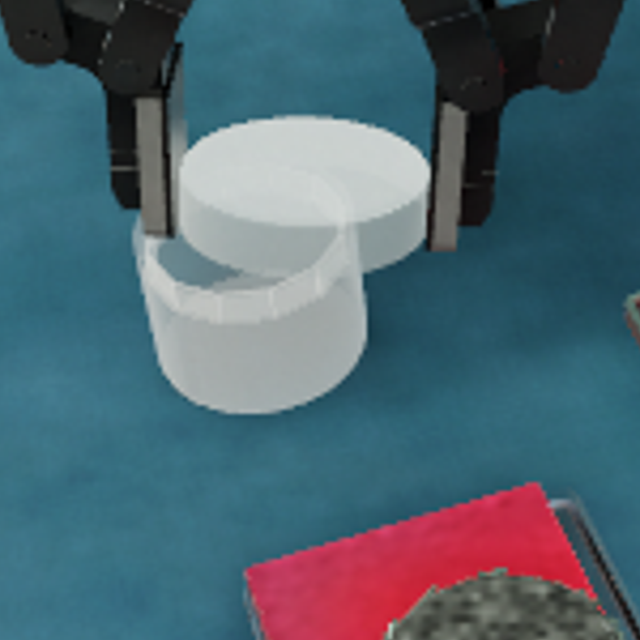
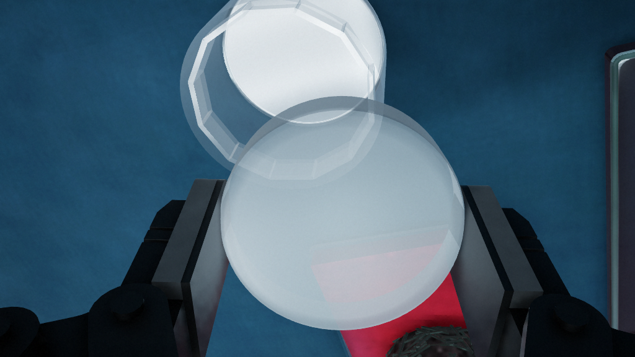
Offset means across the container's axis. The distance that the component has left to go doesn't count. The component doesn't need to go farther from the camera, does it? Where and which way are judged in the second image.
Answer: No, it doesn't.

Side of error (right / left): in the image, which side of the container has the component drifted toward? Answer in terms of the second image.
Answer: Right

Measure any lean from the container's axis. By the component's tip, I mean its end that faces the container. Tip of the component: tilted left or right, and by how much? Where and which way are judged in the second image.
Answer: Left by 3°

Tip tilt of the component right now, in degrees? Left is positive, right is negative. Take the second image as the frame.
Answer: +3°

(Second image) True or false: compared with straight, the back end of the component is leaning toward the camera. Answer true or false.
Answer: true

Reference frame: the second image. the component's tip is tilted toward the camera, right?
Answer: no

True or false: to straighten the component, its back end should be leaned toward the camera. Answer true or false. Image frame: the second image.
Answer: false
